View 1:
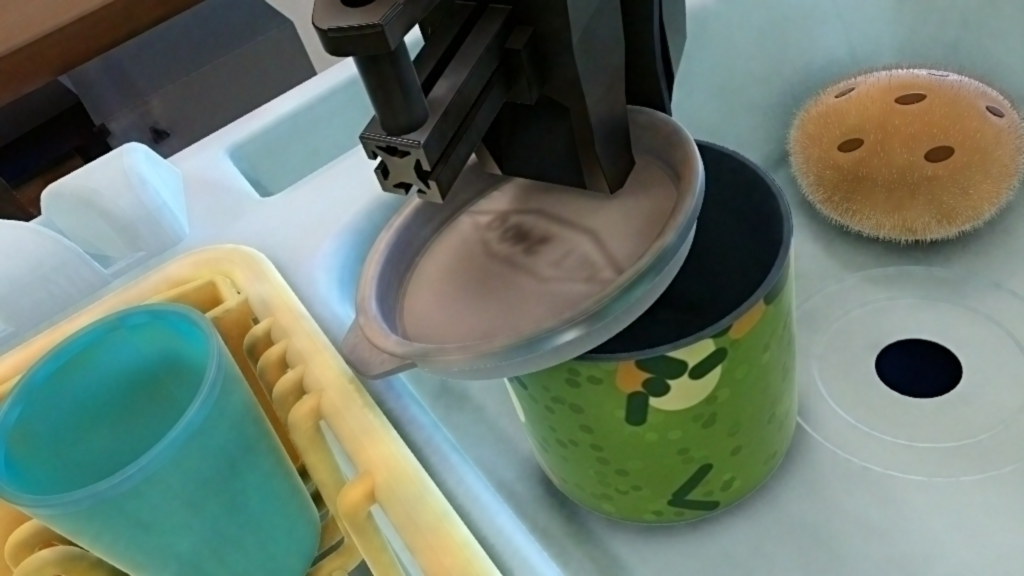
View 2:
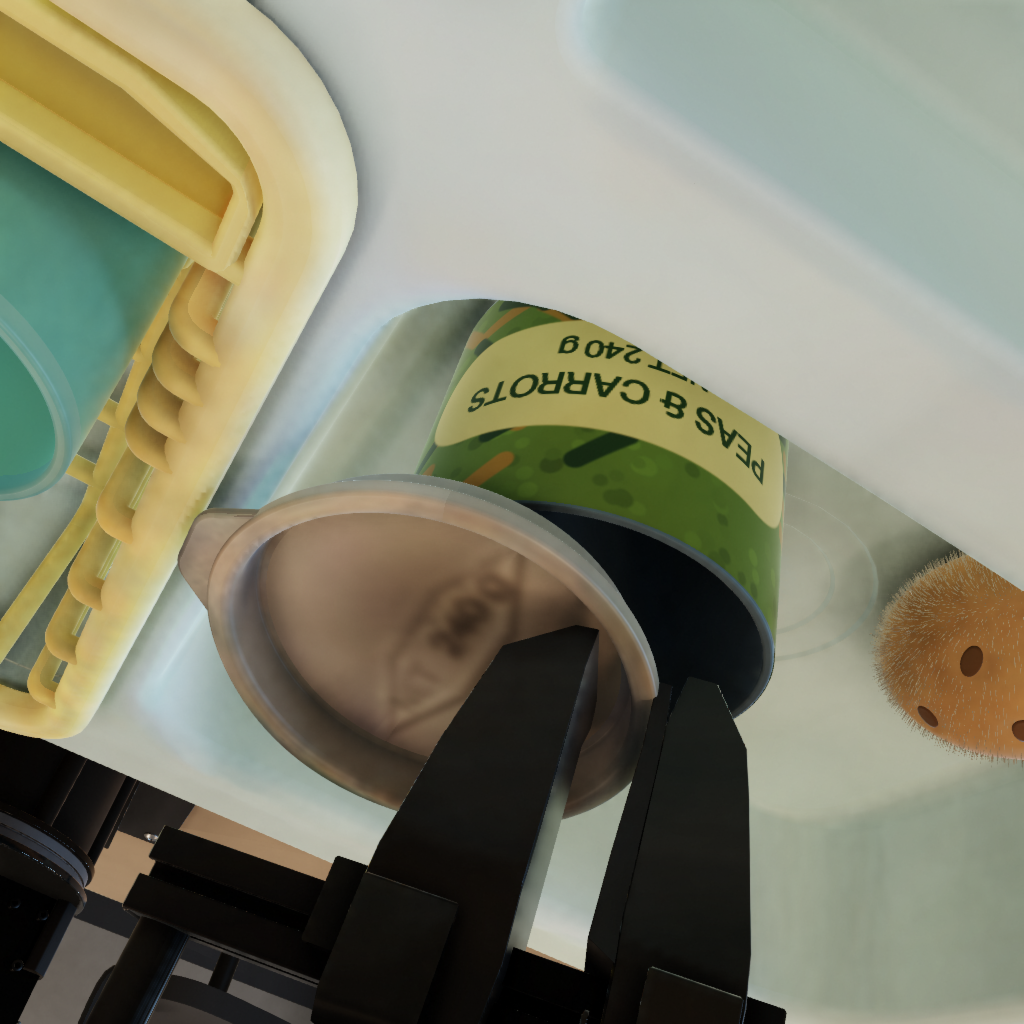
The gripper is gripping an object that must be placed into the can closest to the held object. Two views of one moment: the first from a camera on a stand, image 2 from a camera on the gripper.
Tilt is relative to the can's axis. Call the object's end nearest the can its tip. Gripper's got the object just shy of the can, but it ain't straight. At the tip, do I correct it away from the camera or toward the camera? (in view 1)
Away
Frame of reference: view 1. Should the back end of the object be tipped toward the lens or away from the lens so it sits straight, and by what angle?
Toward the lens, 6°
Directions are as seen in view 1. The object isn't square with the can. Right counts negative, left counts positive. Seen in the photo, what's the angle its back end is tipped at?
10°
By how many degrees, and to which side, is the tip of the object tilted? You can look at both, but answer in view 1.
10° to the right
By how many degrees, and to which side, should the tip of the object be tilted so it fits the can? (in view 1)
10° to the left
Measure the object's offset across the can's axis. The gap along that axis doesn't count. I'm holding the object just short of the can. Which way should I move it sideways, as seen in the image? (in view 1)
Right.
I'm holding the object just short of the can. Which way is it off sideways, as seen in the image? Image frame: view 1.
Left.
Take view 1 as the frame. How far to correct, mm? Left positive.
-16.0 mm
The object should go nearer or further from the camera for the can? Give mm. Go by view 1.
Further, 9.9 mm.
